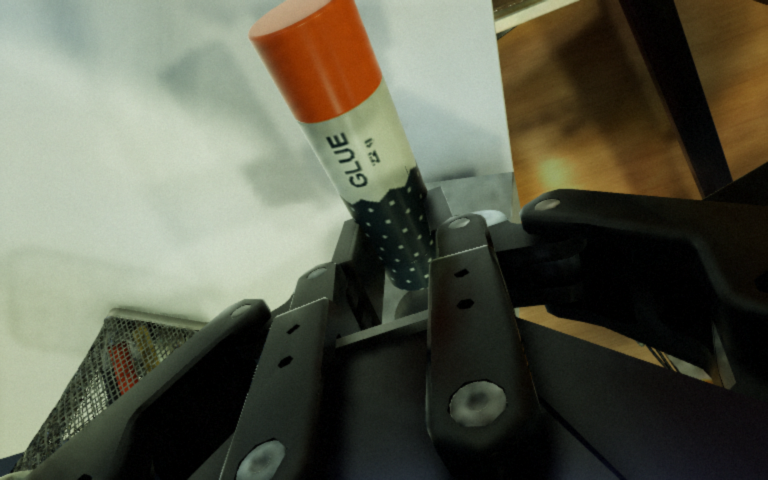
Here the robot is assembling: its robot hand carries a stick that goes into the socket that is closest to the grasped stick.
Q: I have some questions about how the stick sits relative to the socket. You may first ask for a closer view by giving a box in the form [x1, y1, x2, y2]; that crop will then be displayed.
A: [280, 20, 650, 390]
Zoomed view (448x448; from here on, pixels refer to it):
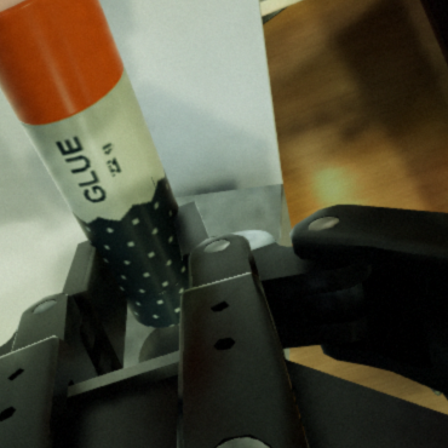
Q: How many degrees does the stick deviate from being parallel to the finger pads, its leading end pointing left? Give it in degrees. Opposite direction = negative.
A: -1
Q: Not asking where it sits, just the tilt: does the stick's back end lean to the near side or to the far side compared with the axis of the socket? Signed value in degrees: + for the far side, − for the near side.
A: 1
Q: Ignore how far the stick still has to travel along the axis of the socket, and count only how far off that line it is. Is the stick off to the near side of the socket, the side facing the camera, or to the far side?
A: far
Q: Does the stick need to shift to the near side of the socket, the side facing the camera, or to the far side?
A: near
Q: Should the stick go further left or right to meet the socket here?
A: left
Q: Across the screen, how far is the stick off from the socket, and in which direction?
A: 4 mm to the right
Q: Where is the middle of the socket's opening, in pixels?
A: (182, 353)
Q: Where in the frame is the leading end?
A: (167, 294)
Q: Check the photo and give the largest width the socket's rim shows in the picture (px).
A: 92 px
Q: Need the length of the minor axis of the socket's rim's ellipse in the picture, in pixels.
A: 76 px
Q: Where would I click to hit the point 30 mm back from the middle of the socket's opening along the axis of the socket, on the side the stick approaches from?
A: (154, 299)
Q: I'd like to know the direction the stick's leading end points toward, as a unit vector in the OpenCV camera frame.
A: [0.36, 0.65, 0.66]
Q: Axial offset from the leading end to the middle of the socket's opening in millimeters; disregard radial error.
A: 24 mm
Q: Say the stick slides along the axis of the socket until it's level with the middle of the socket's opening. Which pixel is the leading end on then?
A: (188, 338)
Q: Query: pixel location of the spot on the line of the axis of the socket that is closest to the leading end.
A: (160, 310)
